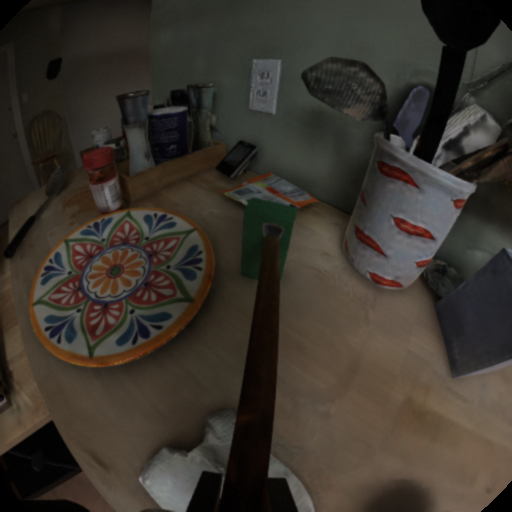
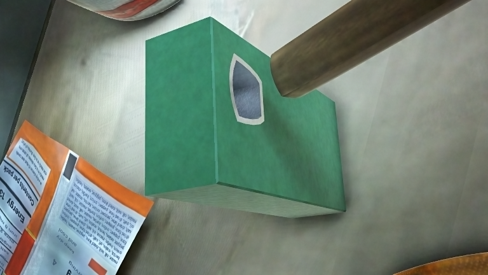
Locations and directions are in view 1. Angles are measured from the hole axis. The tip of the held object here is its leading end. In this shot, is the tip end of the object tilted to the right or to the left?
It's tilted to the left.
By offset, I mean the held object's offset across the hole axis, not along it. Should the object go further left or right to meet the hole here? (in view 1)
left
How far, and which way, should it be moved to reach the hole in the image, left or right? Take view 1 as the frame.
2 mm left
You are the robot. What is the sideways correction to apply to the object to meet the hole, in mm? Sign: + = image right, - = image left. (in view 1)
-2 mm
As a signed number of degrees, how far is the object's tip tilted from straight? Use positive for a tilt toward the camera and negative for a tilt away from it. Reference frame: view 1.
-13°
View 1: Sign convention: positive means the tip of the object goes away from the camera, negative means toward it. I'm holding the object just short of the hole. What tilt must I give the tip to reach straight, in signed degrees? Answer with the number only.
-13
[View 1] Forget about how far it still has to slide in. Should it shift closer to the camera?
Yes
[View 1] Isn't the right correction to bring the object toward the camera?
Yes
